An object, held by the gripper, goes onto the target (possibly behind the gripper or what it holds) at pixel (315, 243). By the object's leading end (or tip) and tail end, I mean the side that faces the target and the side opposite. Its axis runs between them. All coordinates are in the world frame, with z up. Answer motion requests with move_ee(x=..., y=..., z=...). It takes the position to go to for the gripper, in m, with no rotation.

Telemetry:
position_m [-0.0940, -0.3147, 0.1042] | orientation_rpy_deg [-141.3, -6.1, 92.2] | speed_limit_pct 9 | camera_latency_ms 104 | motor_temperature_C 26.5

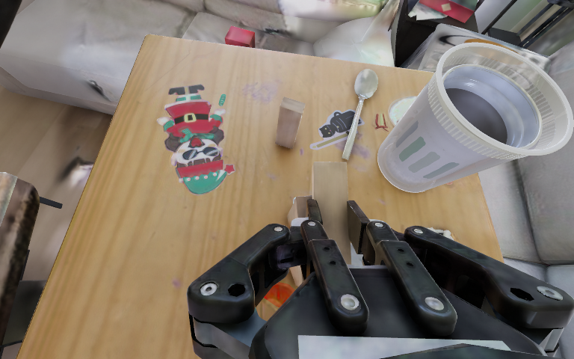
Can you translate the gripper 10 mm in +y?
move_ee(x=-0.0940, y=-0.3047, z=0.1042)
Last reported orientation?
[-141.3, -6.1, 92.2]
